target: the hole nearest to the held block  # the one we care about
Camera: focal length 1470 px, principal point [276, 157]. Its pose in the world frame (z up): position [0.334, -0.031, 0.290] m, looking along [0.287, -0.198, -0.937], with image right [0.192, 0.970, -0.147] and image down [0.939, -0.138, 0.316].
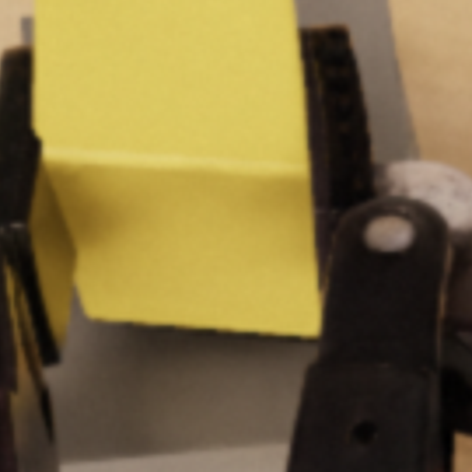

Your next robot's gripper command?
Tilt the held block's back end 11° towards the camera, pivoting on its leading end. Shift the held block 3.4 mm away from the camera. Then push it straight in.

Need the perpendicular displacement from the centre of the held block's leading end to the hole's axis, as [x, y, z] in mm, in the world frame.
[-2.6, 0.0, -2.3]

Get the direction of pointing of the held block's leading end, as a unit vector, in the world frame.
[0.78, -0.19, -0.60]

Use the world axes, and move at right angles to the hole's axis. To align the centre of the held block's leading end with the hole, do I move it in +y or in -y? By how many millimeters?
0.0 mm

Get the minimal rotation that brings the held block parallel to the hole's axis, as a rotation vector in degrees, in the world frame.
[0, 10, -3]
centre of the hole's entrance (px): [197, 216]
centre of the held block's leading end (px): [196, 228]
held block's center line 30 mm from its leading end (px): [174, 100]
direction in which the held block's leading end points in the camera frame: [0.05, 0.57, 0.82]
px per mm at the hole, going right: 6.9
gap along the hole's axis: 4.2 mm
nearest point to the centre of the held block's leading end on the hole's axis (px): [195, 205]
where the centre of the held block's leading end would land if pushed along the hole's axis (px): [198, 238]
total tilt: 11°
